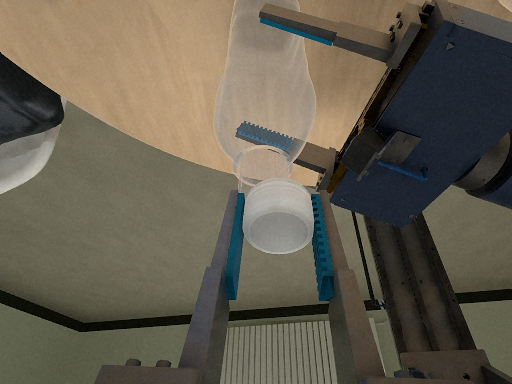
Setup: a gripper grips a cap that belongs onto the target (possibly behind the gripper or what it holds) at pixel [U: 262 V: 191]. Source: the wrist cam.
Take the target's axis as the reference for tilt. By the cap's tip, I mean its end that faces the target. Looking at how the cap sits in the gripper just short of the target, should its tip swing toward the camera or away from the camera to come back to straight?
Its tip should swing 12° toward the camera.

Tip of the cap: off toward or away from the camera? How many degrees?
Away, 12°

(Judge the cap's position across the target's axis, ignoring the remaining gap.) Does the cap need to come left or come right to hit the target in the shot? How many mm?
Left, 7.8 mm

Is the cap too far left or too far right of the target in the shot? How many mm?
Right, 7.8 mm
